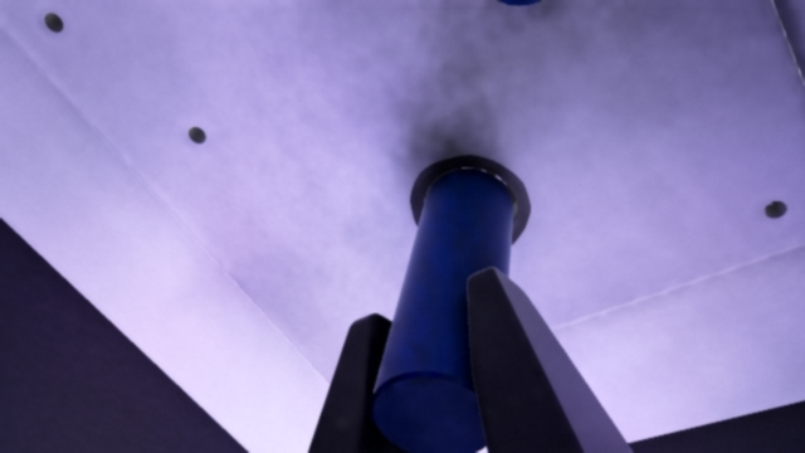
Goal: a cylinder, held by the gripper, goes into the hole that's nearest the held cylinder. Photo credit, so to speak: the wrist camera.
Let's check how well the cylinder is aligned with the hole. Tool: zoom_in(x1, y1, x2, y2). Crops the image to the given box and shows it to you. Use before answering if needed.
zoom_in(200, 13, 640, 453)
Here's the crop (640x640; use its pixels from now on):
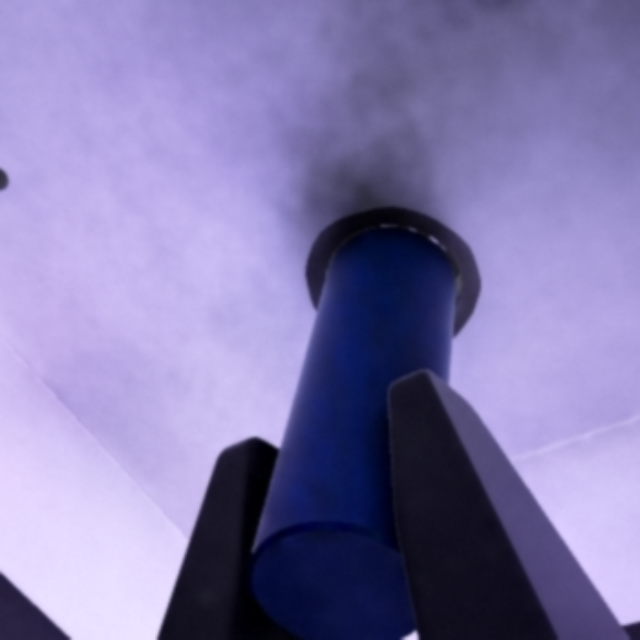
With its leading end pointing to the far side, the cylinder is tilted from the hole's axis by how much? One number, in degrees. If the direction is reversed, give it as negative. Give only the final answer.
0
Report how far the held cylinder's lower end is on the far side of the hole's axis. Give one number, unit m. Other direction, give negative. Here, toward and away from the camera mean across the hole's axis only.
-0.0007
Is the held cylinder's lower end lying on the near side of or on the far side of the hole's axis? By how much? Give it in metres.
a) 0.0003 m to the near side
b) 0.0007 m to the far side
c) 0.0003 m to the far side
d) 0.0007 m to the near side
d
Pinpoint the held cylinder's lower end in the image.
(391, 280)
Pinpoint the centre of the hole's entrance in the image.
(392, 284)
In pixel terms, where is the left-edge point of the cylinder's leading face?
(328, 269)
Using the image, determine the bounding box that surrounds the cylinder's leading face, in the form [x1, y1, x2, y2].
[328, 224, 456, 332]
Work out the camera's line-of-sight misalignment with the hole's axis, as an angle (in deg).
34°
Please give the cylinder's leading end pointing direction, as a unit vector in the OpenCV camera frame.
[0.17, -0.56, 0.81]
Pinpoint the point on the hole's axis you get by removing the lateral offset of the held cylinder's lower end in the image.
(392, 285)
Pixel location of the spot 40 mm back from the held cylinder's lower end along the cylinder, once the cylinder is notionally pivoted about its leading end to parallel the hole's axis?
(349, 512)
